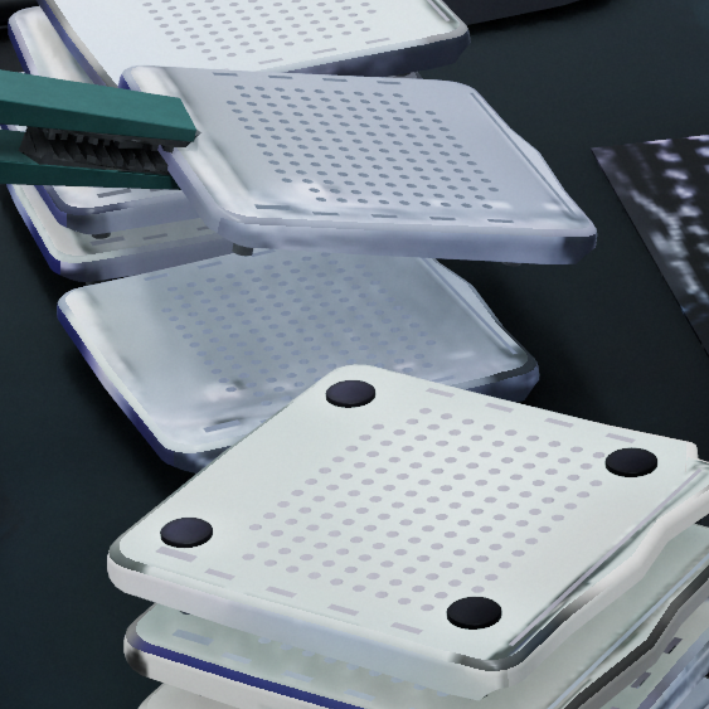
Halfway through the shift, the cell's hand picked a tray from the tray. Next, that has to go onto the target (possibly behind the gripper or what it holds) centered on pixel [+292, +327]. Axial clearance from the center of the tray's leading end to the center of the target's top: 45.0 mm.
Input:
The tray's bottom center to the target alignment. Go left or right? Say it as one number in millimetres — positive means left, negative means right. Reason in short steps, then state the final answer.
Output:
Bottom at (336, 200), target at (292, 327)
Gap along the axis ≈ 45.0 mm
Pushed straight on, it lands at (344, 333)
Its miss has a component of 51.7 px right
Scale that way ≈ 3.29 px/mm
Offset = 51.7 / 3.29 = 15.7 mm
So: +15.7

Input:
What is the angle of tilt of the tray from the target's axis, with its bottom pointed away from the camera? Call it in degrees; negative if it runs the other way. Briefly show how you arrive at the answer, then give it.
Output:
Bottom at (336, 200)
10 mm back along its center line: (342, 169)
If it were straight, that would be at (334, 170)
The difference has a component of 0.8 px farther from the camera
At about 1.44 px/mm, that's 0.8 / 1.44 = 0.6 mm
Its tail end leans asin(0.6 / 10) = 3° that way, so its bottom points closer to the camera
So: -3

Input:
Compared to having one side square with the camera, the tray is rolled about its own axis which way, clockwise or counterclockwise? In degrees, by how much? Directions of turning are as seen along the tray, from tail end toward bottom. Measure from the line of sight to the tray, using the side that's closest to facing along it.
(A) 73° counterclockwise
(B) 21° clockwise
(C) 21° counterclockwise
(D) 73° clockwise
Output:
C

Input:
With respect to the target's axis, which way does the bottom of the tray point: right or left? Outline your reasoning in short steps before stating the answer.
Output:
Bottom at (336, 200)
10 mm back along its center line: (342, 169)
If it were straight, that would be at (334, 170)
The difference has a component of 7.8 px right
At about 3.36 px/mm, that's 7.8 / 3.36 = 2.3 mm
Its tail end leans asin(2.3 / 10) = 13° that way, so its bottom points left
So: left

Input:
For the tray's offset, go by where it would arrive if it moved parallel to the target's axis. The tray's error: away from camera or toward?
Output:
Toward the camera.

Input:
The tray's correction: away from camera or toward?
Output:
Away from the camera.
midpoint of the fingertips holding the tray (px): (178, 143)
